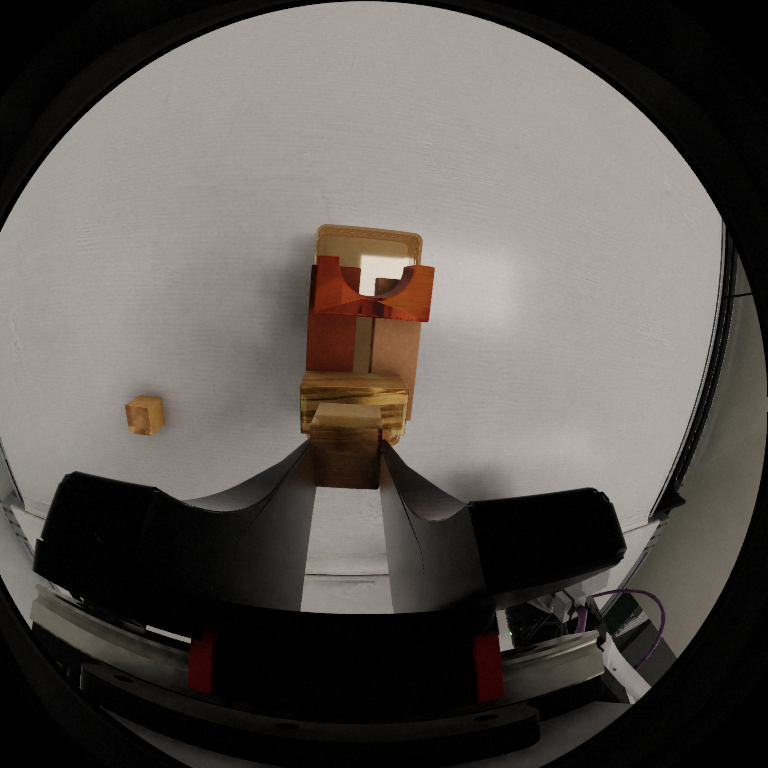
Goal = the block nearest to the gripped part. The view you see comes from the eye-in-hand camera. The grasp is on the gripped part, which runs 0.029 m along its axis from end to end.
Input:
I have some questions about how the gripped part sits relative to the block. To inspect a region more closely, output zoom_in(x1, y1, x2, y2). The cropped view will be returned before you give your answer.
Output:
zoom_in(290, 330, 480, 520)
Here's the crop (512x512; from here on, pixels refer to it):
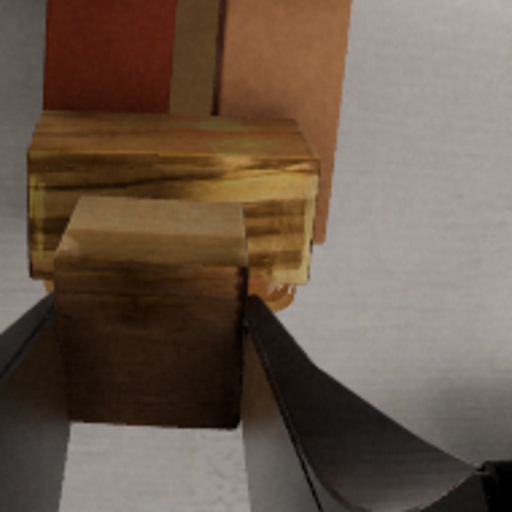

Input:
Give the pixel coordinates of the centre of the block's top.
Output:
(172, 221)

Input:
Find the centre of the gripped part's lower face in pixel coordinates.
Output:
(158, 273)

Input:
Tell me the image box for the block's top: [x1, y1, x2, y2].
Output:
[25, 148, 323, 287]

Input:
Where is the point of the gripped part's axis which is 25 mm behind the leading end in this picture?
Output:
(150, 337)

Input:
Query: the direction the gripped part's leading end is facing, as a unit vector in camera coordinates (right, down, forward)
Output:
[-0.05, -0.26, 0.96]

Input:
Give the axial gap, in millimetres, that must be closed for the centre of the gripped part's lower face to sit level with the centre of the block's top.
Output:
21 mm

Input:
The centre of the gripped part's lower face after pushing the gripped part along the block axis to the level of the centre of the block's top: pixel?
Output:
(155, 227)

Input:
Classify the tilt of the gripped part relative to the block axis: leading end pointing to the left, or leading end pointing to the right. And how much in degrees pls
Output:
Right, 5 degrees

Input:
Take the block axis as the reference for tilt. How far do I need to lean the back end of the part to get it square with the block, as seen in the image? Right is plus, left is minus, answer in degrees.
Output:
5°

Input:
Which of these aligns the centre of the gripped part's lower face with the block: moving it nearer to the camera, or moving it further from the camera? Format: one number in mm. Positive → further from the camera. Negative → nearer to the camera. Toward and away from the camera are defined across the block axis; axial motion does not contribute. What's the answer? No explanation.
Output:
-1

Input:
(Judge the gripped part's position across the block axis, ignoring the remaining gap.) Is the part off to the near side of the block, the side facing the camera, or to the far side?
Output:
far

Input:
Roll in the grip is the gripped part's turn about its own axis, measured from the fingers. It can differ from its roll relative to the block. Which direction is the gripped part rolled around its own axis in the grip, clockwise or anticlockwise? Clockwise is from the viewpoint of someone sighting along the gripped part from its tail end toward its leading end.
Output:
Clockwise

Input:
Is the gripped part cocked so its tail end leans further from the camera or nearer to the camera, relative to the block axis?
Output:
Nearer
